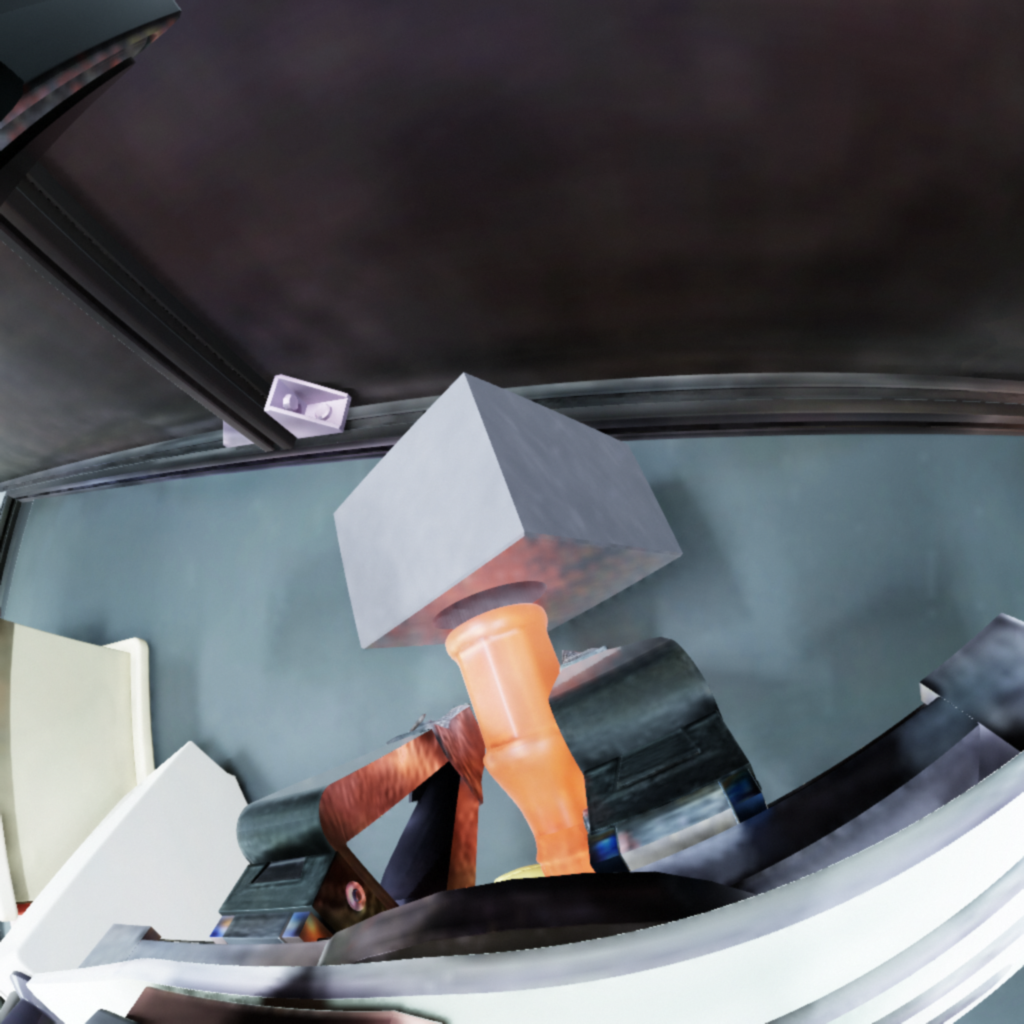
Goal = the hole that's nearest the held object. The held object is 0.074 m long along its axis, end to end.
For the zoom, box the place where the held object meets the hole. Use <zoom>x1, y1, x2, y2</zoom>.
<zoom>210, 470, 700, 960</zoom>
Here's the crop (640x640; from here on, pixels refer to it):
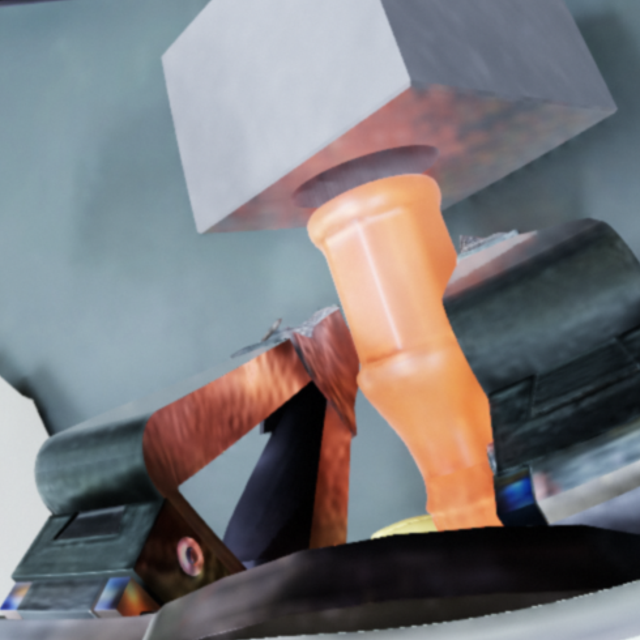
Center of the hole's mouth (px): (365, 179)
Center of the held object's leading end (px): (370, 201)
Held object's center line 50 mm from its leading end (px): (450, 417)
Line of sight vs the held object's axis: 73°
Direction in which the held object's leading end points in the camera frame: [-0.33, -0.82, 0.47]
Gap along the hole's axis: 1 mm
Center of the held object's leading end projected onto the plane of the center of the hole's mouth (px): (368, 195)
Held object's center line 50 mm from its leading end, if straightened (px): (445, 418)
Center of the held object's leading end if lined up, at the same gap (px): (367, 185)

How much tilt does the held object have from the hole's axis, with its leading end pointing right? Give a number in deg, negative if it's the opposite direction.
-1

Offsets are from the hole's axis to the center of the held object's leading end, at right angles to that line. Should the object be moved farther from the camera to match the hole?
No

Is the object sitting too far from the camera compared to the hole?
Yes

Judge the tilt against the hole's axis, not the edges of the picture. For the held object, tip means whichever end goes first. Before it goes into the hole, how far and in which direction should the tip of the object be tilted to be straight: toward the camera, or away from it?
3° toward the camera

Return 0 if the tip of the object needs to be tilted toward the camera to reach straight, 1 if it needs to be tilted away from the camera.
0
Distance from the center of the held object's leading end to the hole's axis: 14 mm
